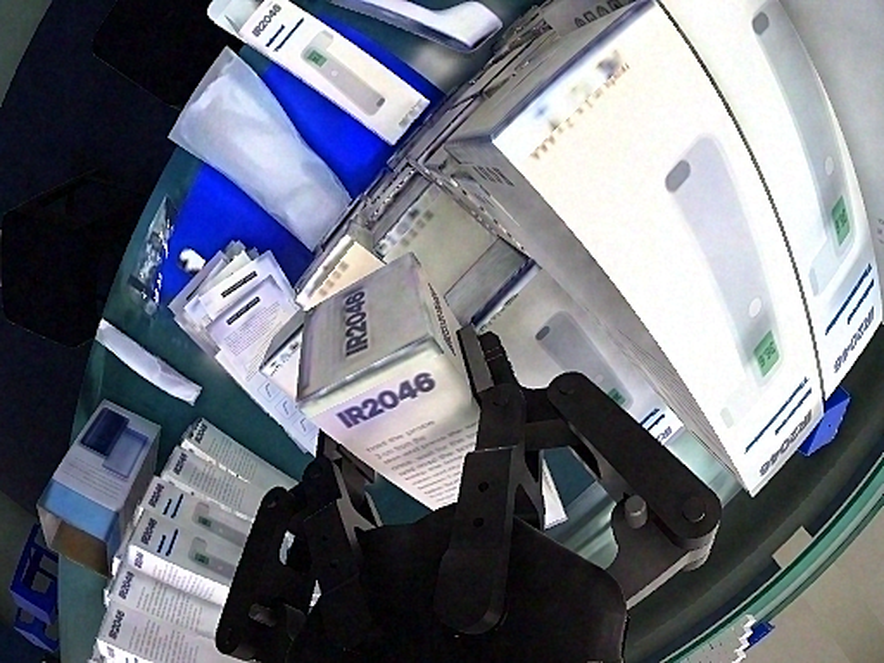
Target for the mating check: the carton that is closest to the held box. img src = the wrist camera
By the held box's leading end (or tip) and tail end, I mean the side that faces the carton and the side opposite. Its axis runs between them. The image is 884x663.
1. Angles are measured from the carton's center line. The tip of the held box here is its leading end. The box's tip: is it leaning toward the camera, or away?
toward
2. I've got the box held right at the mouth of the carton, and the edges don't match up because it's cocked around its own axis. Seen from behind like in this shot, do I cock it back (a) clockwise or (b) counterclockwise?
b
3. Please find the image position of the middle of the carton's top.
(438, 357)
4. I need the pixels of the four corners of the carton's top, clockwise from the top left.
(345, 232), (557, 399), (507, 446), (291, 302)
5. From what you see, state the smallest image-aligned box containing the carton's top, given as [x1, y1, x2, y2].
[291, 232, 557, 446]
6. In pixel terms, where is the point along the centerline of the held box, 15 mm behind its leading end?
(460, 428)
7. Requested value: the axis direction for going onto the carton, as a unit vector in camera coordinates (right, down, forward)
[-0.15, -0.41, 0.90]
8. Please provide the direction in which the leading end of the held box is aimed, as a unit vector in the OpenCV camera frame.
[-0.18, -0.64, 0.75]
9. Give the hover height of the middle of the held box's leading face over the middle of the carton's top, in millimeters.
45 mm
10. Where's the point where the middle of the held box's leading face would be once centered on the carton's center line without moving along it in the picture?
(452, 400)
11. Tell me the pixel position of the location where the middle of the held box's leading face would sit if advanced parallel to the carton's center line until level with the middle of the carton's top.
(440, 360)
